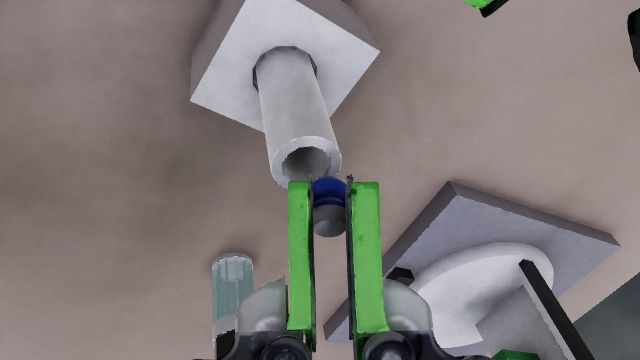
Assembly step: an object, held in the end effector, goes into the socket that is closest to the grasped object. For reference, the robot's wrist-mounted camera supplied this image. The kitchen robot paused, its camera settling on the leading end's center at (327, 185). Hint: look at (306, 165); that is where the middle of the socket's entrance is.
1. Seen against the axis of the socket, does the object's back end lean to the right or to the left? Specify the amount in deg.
left, 10°

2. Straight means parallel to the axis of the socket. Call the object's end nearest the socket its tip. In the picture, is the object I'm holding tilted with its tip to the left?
No

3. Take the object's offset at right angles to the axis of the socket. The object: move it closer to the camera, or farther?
Closer

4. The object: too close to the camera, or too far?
Too far

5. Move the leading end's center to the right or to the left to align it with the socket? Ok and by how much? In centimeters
left, 0.48 cm

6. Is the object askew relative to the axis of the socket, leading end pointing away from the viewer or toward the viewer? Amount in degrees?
toward, 8°

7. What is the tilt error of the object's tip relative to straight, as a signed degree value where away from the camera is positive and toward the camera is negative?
-8°

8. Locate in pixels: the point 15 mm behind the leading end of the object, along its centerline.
(329, 225)

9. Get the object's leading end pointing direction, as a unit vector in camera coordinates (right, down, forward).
[-0.03, -0.78, 0.62]

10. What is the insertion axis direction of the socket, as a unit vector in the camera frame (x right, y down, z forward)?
[-0.17, -0.66, 0.73]

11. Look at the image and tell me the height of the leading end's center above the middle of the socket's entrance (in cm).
0.22 cm

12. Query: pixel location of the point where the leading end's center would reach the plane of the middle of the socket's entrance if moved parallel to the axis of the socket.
(326, 180)

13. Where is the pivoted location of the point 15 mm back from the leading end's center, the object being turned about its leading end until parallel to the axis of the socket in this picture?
(337, 220)
